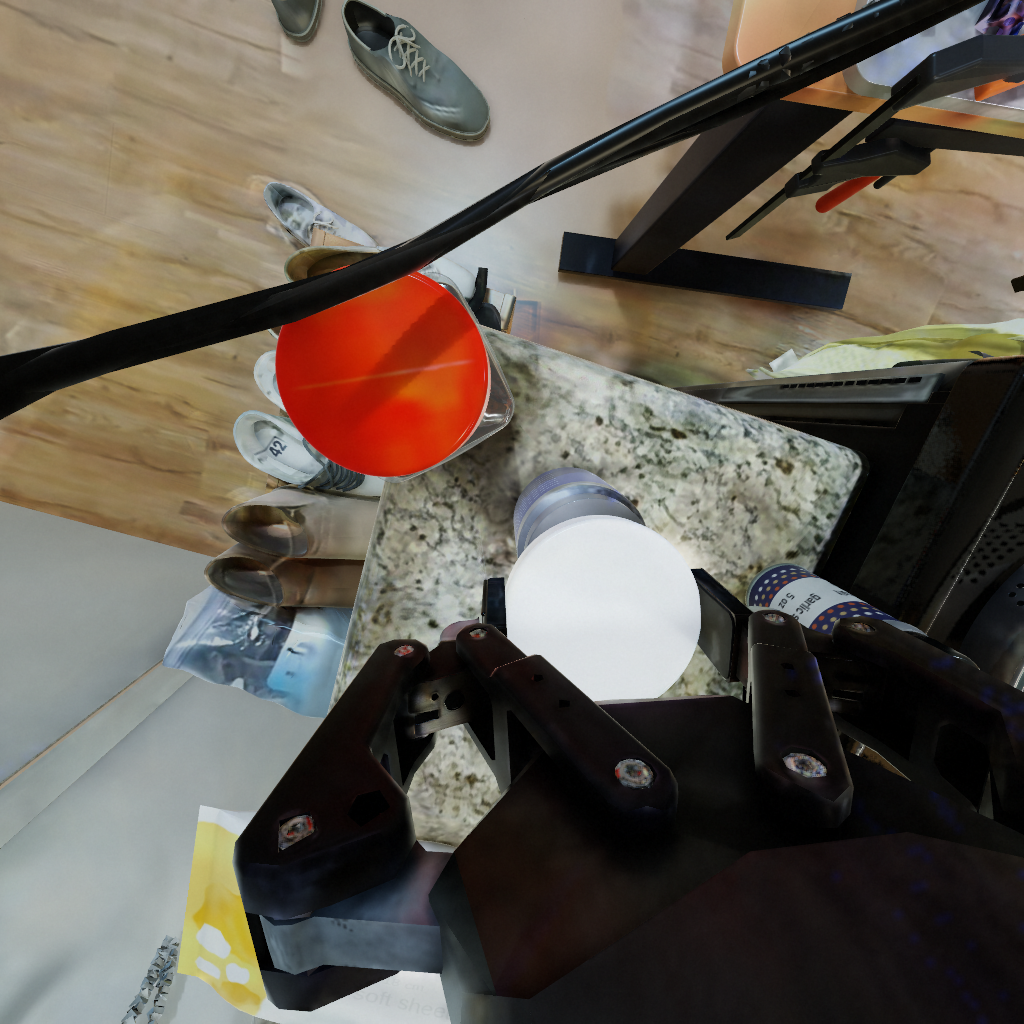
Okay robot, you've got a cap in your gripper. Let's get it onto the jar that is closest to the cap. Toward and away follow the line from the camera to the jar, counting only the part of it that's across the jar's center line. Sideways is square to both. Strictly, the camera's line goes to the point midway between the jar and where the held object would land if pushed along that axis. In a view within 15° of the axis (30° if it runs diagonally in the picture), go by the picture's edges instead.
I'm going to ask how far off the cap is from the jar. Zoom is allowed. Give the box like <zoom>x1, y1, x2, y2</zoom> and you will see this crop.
<zoom>410, 420, 760, 770</zoom>
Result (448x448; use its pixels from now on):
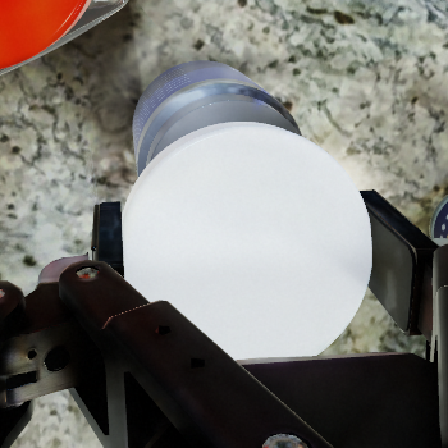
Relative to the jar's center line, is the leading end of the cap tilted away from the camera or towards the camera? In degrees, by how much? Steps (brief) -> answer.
If it were straight, the cap would be seen about 28° from end-on
It's seen about 18° from end-on
Its tail end leans 28 - 18 = 10° towards the camera, so its leading end points away from the camera
=> 10 degrees away
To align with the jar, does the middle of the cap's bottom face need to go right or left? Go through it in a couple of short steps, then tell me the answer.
Leading end at (238, 242), jar at (229, 180)
Gap along the axis ≈ 47.0 mm
Pushed straight on, it lands at (209, 182)
Its miss has a component of 18.1 px left
Scale that way ≈ 2.85 px/mm
Offset = 18.1 / 2.85 = 6.4 mm
=> Right
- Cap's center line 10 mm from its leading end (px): (246, 252)
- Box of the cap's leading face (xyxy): [119, 122, 358, 359]
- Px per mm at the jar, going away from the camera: 2.7
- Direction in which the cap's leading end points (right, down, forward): [-0.01, -0.05, 1.00]
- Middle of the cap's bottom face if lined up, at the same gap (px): (263, 239)
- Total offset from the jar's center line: 6.9 mm
